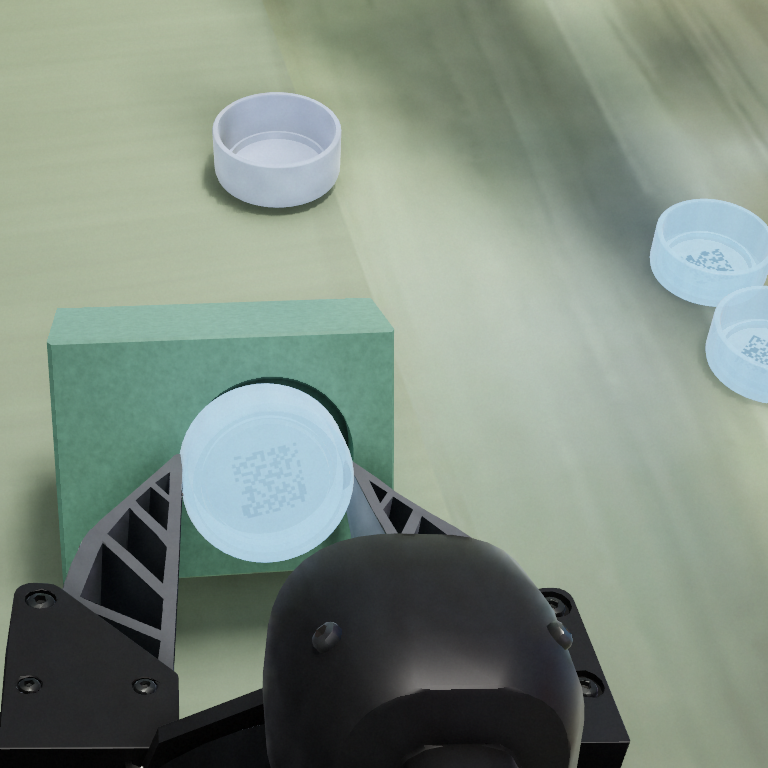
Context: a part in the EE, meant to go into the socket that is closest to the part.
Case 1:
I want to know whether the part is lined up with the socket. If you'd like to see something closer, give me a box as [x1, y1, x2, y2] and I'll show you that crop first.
[110, 250, 470, 610]
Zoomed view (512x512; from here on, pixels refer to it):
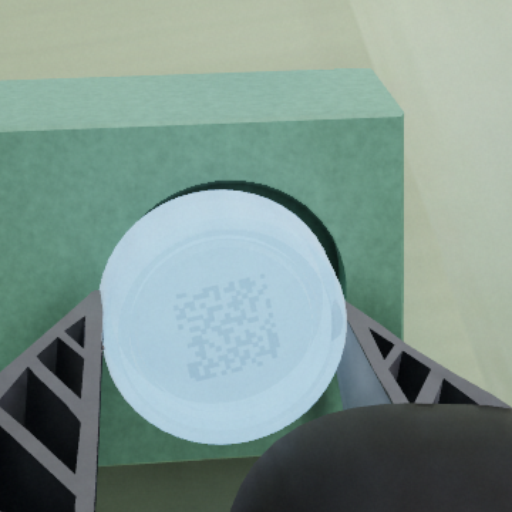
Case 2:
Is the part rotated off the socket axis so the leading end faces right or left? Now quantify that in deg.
1° left
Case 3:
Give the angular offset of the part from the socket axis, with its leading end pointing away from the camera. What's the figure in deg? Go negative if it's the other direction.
-1
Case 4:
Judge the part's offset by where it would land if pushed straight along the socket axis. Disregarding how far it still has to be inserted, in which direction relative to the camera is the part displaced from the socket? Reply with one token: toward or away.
toward
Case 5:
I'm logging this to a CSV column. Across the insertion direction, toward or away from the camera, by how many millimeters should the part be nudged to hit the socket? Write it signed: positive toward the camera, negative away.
-0.6
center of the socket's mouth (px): [228, 295]
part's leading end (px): [217, 303]
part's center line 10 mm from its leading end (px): [225, 327]
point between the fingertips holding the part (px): [218, 308]
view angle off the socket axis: 19°
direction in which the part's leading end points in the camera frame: [-0.18, -0.27, 0.95]
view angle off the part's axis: 20°
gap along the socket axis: 3.8 mm
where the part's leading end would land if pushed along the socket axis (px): [215, 294]
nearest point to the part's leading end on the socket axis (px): [230, 304]
